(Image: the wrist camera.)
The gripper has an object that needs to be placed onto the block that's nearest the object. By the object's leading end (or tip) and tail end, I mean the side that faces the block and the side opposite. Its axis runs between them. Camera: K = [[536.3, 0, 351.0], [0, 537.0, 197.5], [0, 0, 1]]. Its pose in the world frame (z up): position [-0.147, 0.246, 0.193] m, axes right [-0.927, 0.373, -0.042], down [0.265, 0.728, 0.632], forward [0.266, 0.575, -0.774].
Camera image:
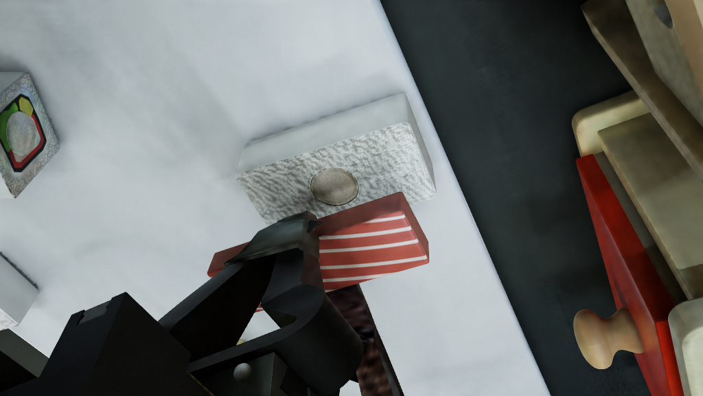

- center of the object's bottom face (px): (318, 247)
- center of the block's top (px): (336, 187)
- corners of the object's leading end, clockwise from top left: (212, 252), (402, 189), (429, 242), (249, 295)
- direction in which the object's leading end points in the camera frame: [0.06, -0.62, 0.78]
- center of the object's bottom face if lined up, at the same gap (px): (331, 233)
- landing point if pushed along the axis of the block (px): (324, 200)
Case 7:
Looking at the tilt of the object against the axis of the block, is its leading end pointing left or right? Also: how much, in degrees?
1° right
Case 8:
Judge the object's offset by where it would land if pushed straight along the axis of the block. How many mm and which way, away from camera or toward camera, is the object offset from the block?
7 mm away from the camera.
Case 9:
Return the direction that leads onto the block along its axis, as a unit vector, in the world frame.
[0.00, 0.00, -1.00]
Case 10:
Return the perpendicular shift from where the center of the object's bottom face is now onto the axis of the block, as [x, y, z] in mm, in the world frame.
[-7.2, -4.5, 0.0]
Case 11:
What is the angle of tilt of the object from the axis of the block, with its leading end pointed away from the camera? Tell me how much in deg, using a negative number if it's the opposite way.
1
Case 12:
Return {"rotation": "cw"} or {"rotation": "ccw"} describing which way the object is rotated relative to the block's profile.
{"rotation": "ccw"}
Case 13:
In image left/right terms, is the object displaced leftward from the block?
Yes
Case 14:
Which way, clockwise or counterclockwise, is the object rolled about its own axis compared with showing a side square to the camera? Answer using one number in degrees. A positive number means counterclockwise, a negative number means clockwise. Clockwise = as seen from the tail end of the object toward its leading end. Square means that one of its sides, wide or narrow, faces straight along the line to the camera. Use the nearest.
35
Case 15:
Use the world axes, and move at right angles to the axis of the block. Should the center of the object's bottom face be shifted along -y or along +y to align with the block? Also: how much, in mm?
5 mm -y
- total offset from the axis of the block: 9 mm
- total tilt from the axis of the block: 2°
